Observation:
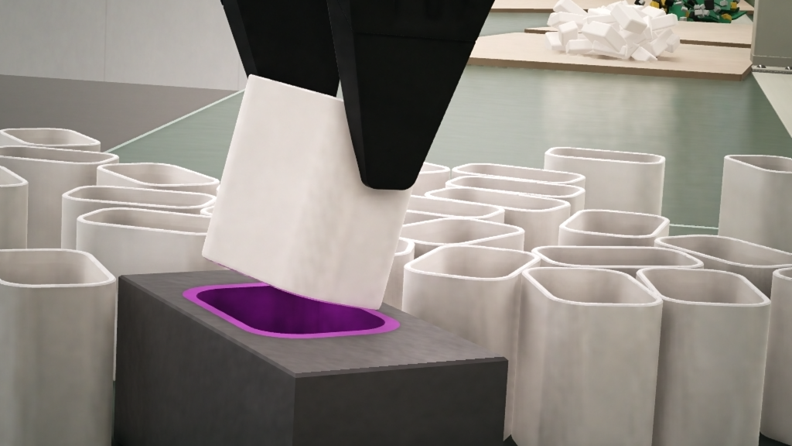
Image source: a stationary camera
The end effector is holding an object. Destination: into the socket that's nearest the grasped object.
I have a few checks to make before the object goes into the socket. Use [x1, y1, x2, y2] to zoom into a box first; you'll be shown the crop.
[130, 86, 490, 446]
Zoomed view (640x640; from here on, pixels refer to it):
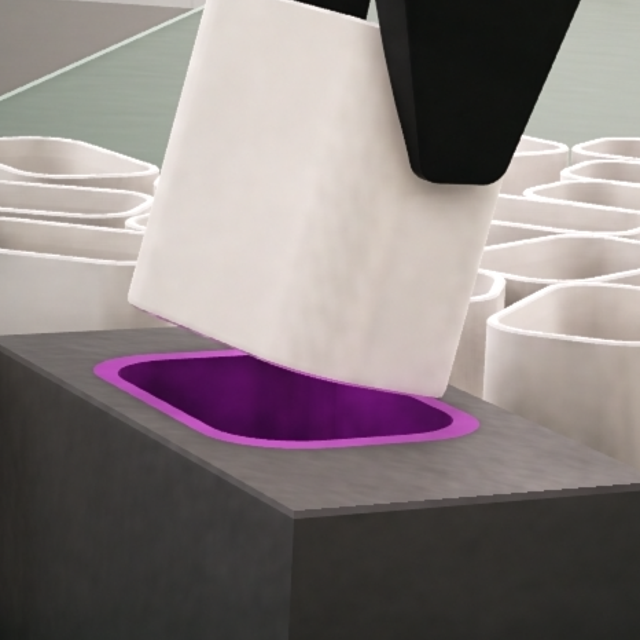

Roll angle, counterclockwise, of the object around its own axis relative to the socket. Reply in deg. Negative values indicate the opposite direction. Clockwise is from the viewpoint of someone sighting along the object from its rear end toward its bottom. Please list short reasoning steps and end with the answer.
Across its bottom, its midline runs from (197, 335) to (364, 365)
Matched to the socket, that would run from (185, 330) to (376, 370)
So it's rolled about 12° counterclockwise
Final answer: 12

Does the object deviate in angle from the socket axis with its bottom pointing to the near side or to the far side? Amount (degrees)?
near side, 6°

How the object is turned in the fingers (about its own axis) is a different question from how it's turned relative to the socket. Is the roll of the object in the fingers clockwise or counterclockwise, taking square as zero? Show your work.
Across its bottom, its midline runs from (197, 335) to (364, 365)
Square in the fingers, that would run from (184, 329) to (377, 370)
So it's rolled about 13° counterclockwise
Final answer: counterclockwise

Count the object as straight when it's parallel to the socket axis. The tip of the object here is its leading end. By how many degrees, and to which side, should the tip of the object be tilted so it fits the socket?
12° to the right

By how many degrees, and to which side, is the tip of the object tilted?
12° to the left

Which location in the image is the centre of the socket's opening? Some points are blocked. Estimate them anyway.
(282, 395)

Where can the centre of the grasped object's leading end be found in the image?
(282, 350)

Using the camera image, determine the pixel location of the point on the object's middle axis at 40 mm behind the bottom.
(366, 37)

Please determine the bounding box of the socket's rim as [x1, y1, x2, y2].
[118, 354, 452, 441]

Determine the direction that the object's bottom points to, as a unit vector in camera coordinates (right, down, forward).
[-0.26, 0.96, 0.06]

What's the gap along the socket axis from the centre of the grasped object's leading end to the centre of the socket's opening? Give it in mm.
5.7 mm

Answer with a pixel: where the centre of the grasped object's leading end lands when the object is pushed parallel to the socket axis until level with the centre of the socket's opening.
(280, 395)

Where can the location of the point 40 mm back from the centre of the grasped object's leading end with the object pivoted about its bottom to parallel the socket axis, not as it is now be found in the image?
(297, 28)
